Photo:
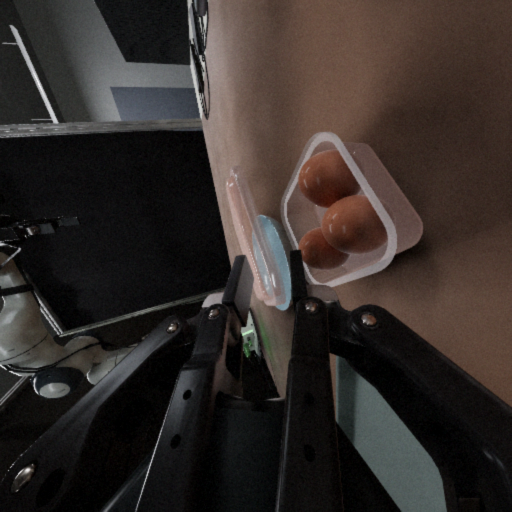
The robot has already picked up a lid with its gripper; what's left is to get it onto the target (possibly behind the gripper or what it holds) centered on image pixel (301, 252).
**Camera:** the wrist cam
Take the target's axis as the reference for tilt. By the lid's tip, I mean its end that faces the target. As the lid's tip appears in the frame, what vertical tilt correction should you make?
Tip tilted down
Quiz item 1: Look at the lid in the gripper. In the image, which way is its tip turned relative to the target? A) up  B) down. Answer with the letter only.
A
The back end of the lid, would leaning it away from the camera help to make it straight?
No
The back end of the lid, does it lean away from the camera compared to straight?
Yes
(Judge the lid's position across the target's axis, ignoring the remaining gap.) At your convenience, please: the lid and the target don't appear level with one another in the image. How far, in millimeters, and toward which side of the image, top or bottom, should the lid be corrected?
Toward the bottom, 15 mm
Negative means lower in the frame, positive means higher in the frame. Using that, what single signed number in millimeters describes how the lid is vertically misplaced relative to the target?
+15 mm
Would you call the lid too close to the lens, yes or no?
No
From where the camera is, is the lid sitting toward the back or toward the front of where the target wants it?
back
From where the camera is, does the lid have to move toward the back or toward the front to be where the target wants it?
front
